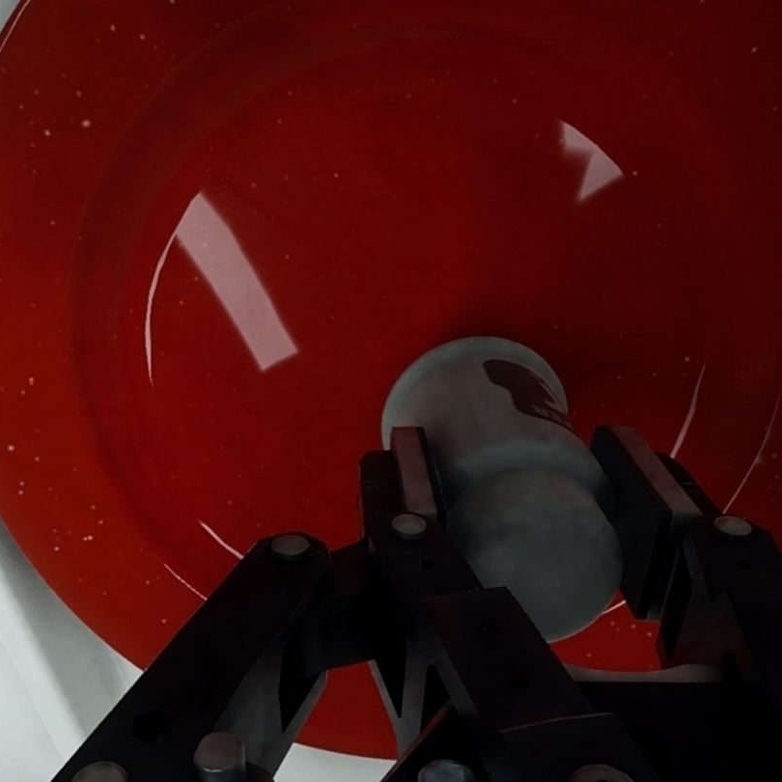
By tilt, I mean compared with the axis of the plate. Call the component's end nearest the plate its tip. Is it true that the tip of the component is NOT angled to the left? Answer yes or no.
no
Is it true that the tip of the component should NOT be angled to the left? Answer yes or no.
yes
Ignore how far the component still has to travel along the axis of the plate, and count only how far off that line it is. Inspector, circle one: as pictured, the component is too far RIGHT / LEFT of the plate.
Right
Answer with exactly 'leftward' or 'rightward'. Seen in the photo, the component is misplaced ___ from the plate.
rightward
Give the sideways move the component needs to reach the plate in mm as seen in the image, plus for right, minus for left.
-18.9 mm
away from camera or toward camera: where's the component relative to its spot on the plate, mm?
away from camera, 2.6 mm
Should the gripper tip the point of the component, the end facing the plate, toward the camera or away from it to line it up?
Away from it
